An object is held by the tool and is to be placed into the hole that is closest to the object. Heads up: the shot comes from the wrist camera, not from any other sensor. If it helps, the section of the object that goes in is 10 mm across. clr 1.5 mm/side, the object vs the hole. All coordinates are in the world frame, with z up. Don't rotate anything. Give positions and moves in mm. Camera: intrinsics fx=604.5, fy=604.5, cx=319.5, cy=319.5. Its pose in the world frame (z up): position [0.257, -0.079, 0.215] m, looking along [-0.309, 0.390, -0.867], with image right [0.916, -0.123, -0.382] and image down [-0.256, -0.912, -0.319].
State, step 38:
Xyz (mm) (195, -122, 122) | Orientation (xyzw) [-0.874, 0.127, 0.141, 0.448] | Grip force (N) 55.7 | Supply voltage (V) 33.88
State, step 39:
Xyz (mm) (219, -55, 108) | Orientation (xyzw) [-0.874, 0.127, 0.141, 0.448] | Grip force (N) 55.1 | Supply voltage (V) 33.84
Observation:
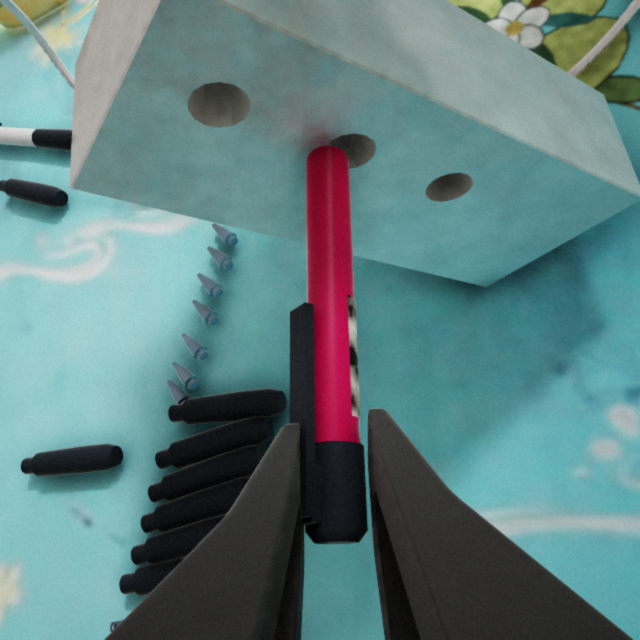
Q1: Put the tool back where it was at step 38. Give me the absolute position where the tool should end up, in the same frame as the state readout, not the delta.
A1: (195, -122, 122)
